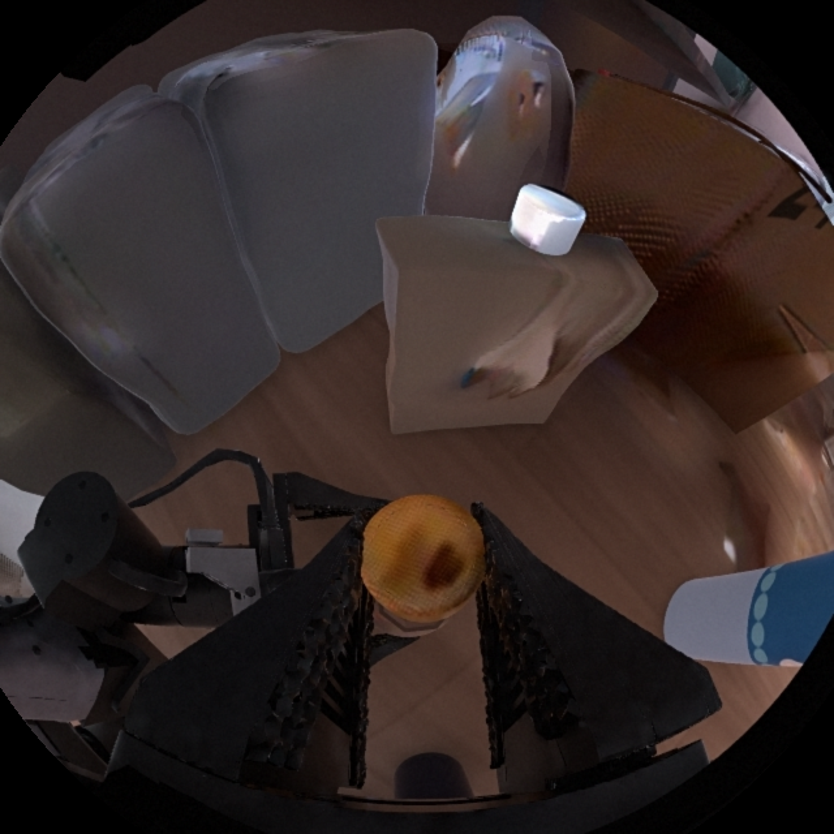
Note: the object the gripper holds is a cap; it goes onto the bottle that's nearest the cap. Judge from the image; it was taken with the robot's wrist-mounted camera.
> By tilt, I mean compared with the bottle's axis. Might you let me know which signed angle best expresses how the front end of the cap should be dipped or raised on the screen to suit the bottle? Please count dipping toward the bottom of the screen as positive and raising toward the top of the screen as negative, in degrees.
-14°
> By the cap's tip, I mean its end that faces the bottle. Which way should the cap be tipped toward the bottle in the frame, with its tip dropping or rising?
rising
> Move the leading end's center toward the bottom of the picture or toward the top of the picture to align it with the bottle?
Down
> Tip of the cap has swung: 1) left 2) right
2
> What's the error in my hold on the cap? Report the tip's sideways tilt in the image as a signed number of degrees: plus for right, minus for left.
6°
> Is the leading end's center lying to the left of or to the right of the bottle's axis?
Right
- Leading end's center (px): [424, 568]
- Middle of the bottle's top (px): [416, 594]
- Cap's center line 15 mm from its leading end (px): [422, 556]
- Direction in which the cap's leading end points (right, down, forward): [0.04, 0.62, 0.79]
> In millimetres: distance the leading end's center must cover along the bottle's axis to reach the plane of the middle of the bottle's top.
Unclear when looking along the axis: probably 5 to 17 mm. A side view would help.
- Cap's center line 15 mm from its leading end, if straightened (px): [429, 570]
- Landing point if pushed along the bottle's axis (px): [421, 568]
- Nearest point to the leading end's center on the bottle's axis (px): [419, 597]
